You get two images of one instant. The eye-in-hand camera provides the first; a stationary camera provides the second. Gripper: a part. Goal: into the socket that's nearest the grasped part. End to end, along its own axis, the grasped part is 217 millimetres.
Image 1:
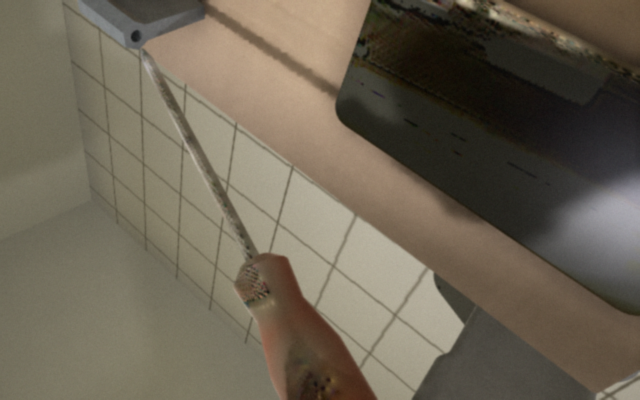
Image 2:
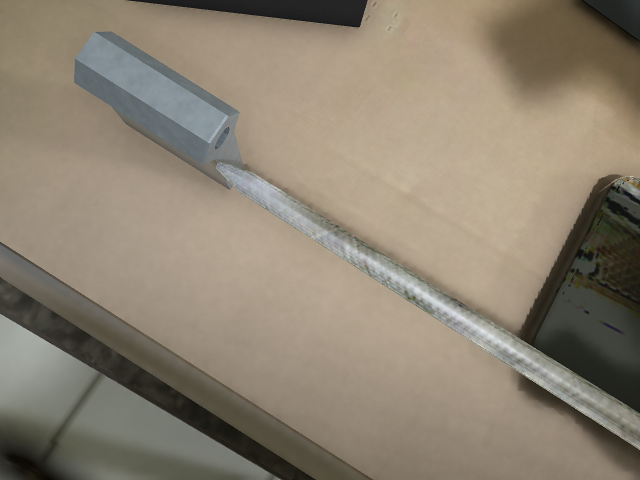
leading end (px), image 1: x=142, y=50
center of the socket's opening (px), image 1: x=136, y=36
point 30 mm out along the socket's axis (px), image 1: x=177, y=67
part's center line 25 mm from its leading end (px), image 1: x=159, y=82
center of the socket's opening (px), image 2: x=222, y=138
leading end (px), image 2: x=218, y=165
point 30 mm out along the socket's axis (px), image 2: x=329, y=206
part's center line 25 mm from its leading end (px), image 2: x=301, y=217
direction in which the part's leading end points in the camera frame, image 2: [-0.78, -0.50, 0.38]
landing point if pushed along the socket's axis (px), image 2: x=208, y=158
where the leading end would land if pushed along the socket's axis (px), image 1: x=138, y=47
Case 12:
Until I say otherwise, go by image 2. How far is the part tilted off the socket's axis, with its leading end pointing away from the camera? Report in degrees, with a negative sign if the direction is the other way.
19
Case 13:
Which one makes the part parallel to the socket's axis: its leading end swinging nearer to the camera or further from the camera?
nearer
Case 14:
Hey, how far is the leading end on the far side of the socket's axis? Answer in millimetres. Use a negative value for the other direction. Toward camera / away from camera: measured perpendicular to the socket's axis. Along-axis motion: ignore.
-1.0
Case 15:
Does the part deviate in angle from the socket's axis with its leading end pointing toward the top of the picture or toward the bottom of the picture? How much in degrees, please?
1 degree down
